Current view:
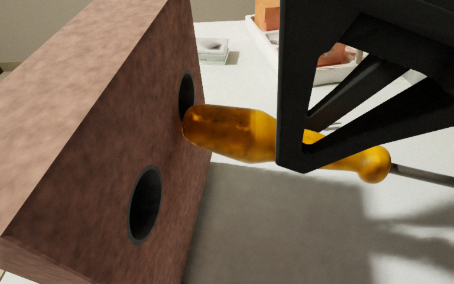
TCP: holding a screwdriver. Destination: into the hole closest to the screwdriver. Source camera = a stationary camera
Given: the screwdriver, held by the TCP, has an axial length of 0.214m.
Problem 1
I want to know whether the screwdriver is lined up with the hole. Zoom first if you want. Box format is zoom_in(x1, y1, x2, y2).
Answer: zoom_in(120, 90, 270, 240)
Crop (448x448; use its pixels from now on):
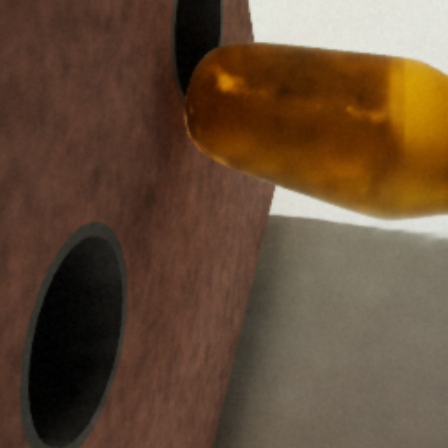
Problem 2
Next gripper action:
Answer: Tilt the screwdriver's back end 8.2° up in the image and 3.4° closer to the camera, pivoting on its leading end. Move the screwdriver 10 mm up in the image and 8 mm farther from the camera. Then guide it straight in.
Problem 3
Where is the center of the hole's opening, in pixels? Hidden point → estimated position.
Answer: [199, 28]
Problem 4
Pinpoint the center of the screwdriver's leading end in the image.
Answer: [191, 92]
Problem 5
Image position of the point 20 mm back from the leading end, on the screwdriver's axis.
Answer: [314, 120]
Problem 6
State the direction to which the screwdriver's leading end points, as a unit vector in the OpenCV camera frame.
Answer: [-0.97, -0.22, 0.06]
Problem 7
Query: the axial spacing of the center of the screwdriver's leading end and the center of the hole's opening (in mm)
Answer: 2
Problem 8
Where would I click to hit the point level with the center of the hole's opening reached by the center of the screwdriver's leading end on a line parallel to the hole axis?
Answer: [181, 92]
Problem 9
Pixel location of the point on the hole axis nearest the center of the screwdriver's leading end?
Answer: [209, 29]
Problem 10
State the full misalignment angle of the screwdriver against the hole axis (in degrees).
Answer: 8.9
